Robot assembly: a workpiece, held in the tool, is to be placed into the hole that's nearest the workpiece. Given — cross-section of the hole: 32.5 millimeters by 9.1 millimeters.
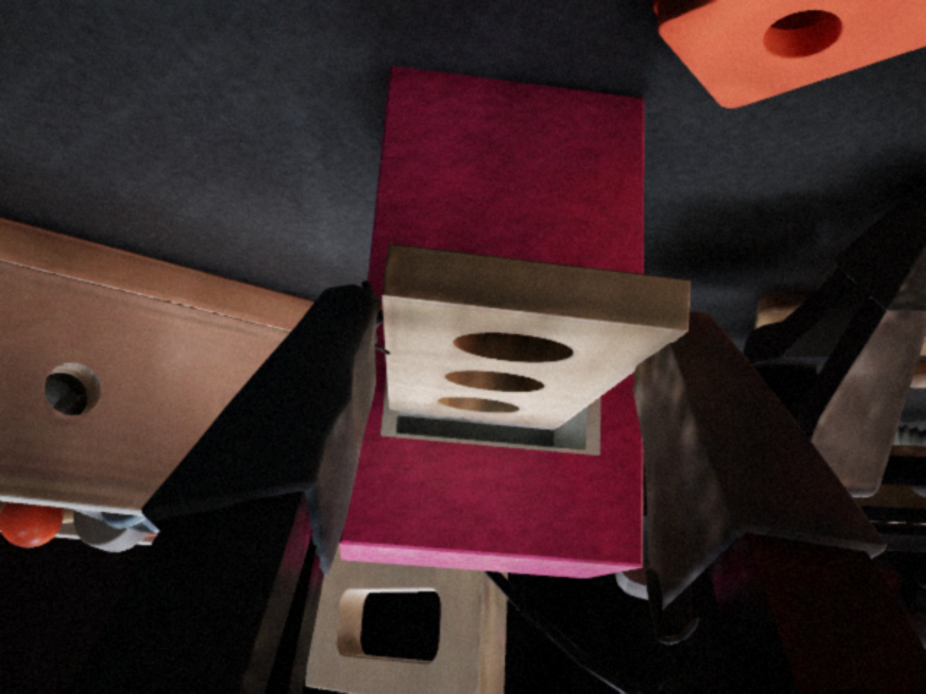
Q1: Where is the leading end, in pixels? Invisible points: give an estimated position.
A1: (475, 404)

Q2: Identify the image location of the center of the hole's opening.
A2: (493, 415)

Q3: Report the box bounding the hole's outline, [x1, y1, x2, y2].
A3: [395, 380, 587, 450]

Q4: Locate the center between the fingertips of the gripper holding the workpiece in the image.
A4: (514, 331)

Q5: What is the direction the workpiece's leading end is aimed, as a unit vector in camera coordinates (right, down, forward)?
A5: [-0.07, 0.22, 0.97]

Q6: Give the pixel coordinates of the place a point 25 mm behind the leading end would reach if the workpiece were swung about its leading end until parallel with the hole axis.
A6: (498, 362)

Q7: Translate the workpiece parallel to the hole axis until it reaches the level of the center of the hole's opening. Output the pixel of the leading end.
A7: (473, 406)

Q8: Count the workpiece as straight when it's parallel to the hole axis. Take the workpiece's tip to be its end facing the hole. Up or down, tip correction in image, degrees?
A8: Down 4.7°

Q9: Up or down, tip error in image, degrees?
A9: Up 4.7°

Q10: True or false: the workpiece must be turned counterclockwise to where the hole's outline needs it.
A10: True

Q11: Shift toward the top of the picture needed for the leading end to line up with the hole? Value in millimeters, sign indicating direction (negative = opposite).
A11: -1.5

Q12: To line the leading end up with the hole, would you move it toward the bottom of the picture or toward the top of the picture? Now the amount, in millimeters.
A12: Down, 1.5 mm

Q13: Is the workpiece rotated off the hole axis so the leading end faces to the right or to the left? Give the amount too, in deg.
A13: Right, 2.9 degrees

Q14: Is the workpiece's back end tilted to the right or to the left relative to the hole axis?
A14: Left

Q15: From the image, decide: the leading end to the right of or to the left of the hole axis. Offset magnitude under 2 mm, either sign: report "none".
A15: Left

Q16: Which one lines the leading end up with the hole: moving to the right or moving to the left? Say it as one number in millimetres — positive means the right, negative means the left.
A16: 3.4
